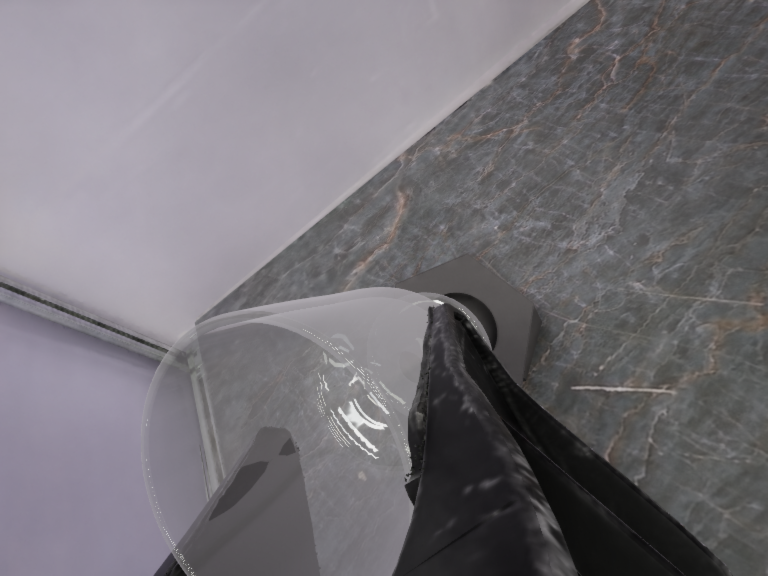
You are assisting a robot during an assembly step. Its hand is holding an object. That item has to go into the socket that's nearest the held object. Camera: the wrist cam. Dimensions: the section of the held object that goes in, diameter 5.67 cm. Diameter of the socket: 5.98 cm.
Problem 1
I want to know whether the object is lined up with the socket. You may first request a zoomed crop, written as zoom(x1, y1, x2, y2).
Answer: zoom(210, 136, 650, 576)
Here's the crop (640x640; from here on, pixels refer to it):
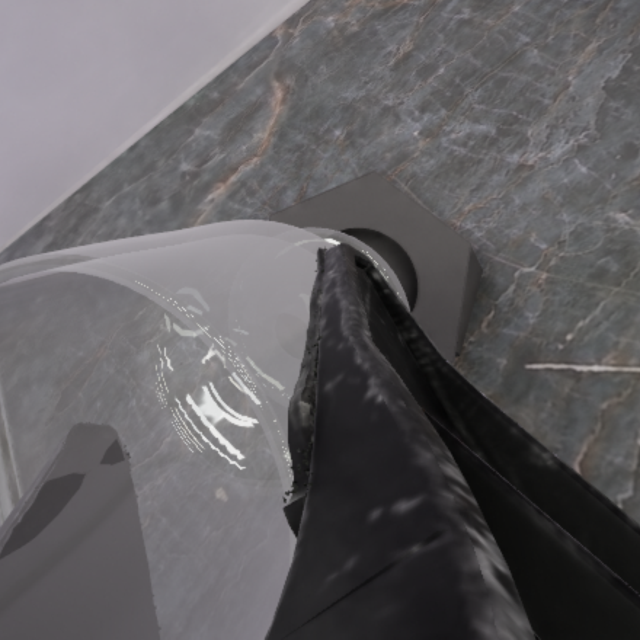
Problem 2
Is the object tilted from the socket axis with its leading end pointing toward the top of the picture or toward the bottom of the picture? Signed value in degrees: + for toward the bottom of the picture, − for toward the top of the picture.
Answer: -4
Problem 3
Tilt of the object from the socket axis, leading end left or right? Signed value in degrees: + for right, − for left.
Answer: 7
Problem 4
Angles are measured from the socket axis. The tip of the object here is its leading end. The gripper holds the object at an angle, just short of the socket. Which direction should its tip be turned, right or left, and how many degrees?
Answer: Left, 7 degrees
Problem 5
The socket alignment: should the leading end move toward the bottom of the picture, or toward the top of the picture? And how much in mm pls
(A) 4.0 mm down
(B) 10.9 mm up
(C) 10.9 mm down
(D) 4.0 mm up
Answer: A
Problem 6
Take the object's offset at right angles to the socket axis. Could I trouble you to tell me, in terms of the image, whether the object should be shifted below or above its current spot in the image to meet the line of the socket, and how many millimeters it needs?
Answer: Below, 4.0 mm
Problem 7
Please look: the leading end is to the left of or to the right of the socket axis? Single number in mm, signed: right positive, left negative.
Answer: 5.4
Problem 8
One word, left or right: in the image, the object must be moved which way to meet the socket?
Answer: left
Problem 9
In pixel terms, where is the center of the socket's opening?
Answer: (358, 285)
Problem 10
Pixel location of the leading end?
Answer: (317, 320)
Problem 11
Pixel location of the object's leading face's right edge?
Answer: (412, 327)
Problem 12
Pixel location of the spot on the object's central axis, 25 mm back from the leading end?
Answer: (289, 341)
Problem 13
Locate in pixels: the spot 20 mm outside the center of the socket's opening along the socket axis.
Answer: (353, 289)
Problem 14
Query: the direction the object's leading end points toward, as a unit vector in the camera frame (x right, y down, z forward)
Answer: [0.39, -0.07, 0.92]
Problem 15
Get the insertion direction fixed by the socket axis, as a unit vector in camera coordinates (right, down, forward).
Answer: [0.28, 0.00, 0.96]
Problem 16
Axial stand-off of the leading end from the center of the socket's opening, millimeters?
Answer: Unclear when looking along the axis: probably 126 to 160 mm. A look from the side would help.
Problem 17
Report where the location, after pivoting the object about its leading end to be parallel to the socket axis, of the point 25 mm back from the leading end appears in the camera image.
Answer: (299, 335)
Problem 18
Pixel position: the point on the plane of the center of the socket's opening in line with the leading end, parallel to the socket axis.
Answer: (368, 278)
